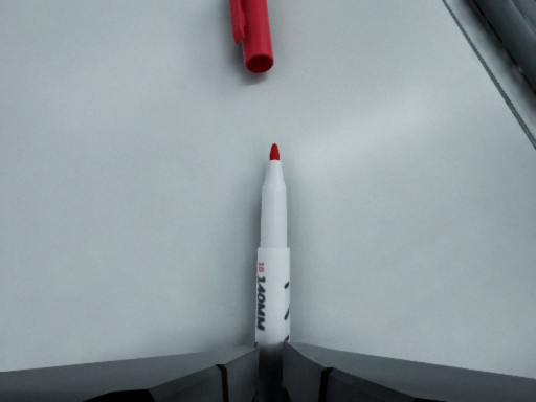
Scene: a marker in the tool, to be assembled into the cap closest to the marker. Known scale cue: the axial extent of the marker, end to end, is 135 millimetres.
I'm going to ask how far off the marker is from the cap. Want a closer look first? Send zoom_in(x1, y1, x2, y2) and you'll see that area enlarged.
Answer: zoom_in(120, 10, 400, 290)
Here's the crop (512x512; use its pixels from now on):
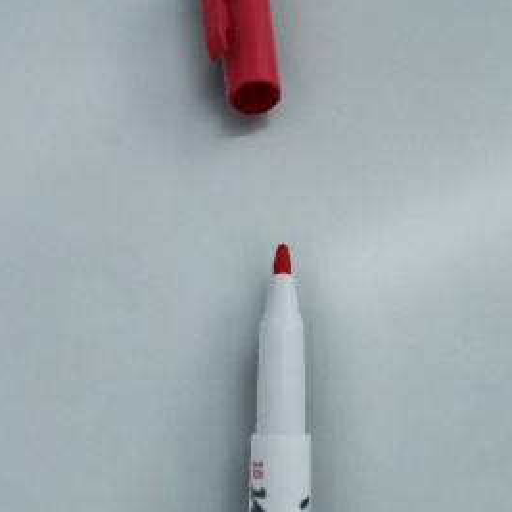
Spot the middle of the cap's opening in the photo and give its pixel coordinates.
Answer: (255, 98)
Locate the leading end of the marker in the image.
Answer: (282, 244)
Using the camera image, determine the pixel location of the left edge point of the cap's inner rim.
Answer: (232, 102)
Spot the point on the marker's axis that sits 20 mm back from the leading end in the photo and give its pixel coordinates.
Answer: (281, 348)
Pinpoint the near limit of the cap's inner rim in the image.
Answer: (252, 82)
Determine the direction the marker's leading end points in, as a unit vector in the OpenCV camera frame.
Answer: [0.01, -0.98, 0.18]
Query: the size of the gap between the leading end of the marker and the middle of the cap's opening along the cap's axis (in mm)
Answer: 31.9
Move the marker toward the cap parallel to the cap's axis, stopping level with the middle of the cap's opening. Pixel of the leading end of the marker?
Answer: (262, 88)
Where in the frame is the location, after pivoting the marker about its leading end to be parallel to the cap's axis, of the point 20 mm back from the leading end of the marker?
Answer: (296, 348)
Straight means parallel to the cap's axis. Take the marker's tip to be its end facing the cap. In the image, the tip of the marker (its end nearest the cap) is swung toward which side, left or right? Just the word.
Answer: right
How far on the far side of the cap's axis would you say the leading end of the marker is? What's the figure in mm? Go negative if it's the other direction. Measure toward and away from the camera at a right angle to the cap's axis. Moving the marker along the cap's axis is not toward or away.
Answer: -2.7
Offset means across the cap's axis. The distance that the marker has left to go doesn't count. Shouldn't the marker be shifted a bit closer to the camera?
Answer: No
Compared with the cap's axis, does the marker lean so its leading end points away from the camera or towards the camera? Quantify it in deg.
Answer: 4.2 degrees away
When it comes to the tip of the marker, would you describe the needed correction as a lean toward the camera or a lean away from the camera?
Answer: Toward
